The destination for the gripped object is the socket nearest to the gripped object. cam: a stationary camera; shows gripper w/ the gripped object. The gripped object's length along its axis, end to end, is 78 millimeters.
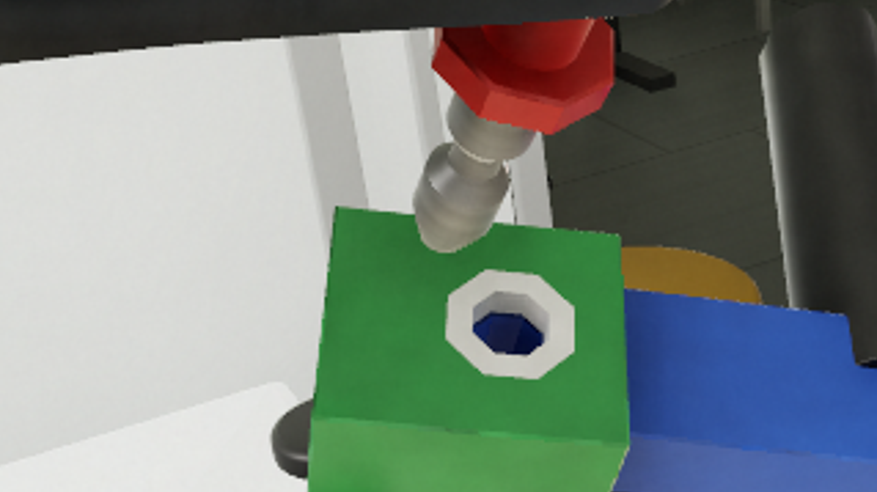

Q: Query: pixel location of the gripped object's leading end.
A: (440,237)
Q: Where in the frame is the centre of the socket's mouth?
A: (510,323)
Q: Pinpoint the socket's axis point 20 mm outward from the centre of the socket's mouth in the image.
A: (548,168)
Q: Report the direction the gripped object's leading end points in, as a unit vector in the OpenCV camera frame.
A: [-0.28, 0.54, 0.79]
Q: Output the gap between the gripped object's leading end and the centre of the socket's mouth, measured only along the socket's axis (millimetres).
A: 17.2 mm
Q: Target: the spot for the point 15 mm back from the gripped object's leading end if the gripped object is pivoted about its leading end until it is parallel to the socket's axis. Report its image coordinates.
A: (463,92)
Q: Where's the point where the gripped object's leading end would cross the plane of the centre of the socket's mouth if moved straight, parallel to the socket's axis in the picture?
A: (419,367)
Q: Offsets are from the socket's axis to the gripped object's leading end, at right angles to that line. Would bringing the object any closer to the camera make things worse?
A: Yes
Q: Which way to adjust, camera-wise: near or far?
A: Far.
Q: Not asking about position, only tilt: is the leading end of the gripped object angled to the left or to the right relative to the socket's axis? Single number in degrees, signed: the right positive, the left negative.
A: -9.3
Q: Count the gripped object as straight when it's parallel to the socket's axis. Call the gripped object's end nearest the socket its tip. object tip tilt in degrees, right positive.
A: -9.3
